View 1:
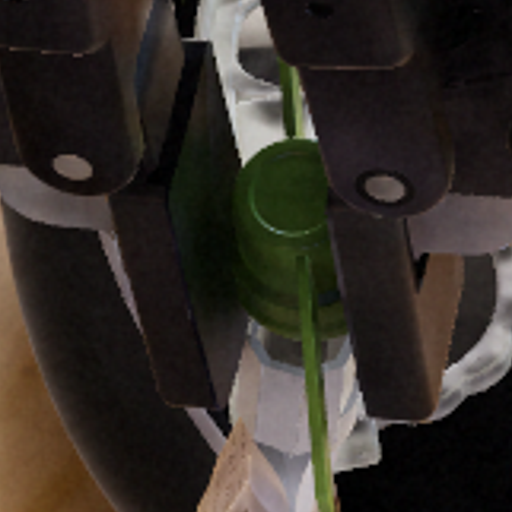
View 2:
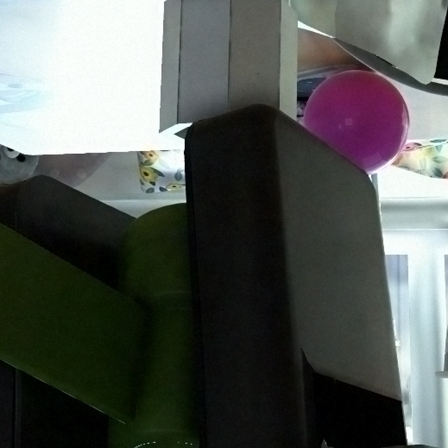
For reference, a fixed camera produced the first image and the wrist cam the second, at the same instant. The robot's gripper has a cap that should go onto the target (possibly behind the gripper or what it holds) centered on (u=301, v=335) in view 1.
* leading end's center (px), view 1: (315,263)
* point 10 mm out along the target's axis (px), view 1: (308,270)
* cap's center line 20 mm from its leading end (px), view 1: (296,193)
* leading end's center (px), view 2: (222,254)
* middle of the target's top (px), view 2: (227,135)
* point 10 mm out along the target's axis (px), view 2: (225,244)
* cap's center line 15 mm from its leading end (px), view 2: (193,409)
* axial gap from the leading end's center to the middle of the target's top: 10.8 mm
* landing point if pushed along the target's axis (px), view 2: (224,137)
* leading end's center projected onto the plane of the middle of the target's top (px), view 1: (307,333)

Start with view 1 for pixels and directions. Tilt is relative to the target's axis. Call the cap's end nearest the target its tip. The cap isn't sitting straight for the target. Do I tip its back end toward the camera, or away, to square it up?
Away

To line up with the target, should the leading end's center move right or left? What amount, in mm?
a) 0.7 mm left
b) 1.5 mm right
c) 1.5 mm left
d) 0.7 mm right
a

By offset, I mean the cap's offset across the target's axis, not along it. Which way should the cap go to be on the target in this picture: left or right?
left

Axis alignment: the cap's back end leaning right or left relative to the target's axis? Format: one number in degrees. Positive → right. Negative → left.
-8

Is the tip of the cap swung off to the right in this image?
Yes.

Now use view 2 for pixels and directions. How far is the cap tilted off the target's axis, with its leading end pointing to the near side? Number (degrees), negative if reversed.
-25

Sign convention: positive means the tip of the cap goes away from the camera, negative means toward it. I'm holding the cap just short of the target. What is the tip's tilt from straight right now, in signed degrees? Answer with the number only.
25
